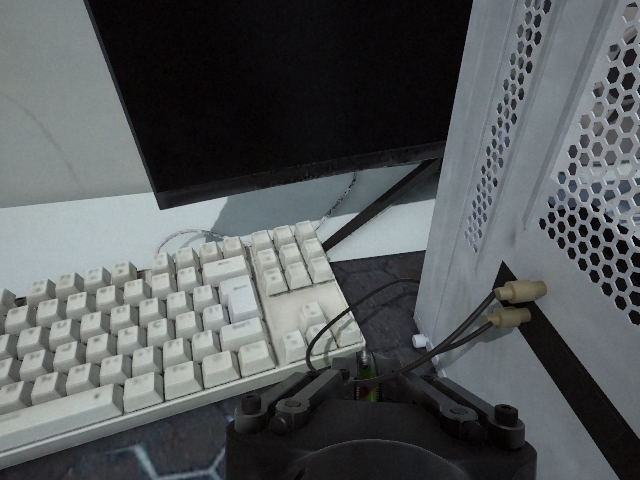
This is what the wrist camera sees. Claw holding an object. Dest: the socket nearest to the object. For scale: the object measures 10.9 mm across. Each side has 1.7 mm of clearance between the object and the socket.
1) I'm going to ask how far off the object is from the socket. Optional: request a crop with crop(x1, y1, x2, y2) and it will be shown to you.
crop(300, 330, 400, 430)
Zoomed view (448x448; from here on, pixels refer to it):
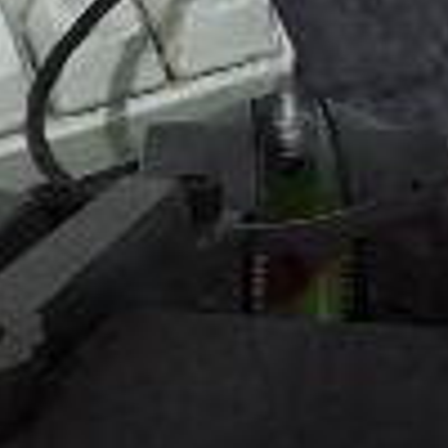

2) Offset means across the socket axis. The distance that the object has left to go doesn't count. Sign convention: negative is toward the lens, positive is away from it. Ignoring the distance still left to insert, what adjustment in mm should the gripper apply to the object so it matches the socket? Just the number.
-8

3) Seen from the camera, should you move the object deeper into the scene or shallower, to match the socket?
Shallower

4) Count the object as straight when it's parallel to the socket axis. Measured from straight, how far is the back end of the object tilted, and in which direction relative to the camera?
5°, away from the camera

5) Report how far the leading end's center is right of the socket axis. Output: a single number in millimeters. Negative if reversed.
2

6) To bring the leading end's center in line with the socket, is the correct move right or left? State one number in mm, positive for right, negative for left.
-2

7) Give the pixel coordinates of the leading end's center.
(285, 148)

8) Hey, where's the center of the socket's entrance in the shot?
(261, 253)

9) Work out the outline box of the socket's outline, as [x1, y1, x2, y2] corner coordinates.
[207, 205, 315, 304]

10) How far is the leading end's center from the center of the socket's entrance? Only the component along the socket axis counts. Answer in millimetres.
12 mm

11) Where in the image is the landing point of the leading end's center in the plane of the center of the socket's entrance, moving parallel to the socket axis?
(281, 198)

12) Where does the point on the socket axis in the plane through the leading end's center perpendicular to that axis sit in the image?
(264, 204)
